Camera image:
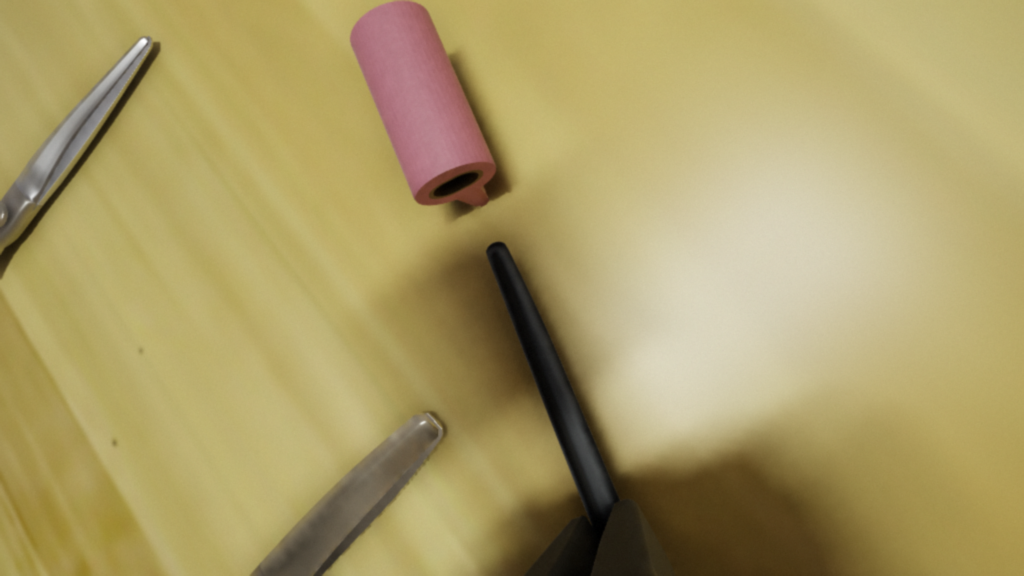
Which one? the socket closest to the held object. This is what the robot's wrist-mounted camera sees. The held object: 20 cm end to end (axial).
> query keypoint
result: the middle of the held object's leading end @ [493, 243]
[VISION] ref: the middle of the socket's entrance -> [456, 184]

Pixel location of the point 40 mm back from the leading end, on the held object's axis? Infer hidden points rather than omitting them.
[570, 432]

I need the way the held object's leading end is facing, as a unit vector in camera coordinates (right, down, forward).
[-0.37, -0.91, 0.16]

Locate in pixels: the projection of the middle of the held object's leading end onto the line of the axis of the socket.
[482, 247]

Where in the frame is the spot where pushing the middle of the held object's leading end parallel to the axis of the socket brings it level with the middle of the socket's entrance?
[467, 180]

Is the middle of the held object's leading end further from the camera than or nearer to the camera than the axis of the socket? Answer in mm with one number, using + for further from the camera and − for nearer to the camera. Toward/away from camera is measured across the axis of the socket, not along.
0.5

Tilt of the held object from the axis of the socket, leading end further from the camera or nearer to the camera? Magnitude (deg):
further, 1°
